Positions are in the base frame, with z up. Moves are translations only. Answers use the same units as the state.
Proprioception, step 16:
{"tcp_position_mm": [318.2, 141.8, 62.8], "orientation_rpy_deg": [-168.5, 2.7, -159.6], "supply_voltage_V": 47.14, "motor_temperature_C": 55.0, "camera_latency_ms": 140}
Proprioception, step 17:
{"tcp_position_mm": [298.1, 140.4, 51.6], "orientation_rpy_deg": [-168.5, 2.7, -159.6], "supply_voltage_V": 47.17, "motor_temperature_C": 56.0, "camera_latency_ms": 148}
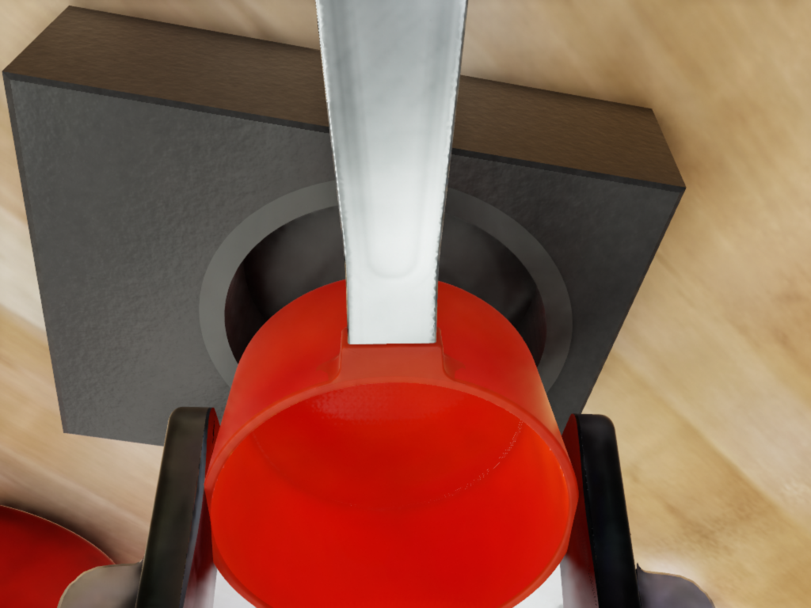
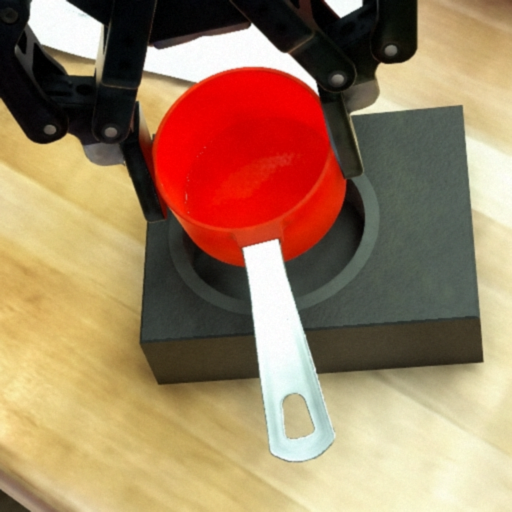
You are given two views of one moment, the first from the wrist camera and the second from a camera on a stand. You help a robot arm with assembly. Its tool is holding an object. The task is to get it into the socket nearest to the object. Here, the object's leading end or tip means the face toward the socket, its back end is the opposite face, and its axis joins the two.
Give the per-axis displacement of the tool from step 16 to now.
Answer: [-20.1, -1.4, -11.2]
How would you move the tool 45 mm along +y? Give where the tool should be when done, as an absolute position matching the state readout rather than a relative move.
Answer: [298.1, 185.4, 51.6]
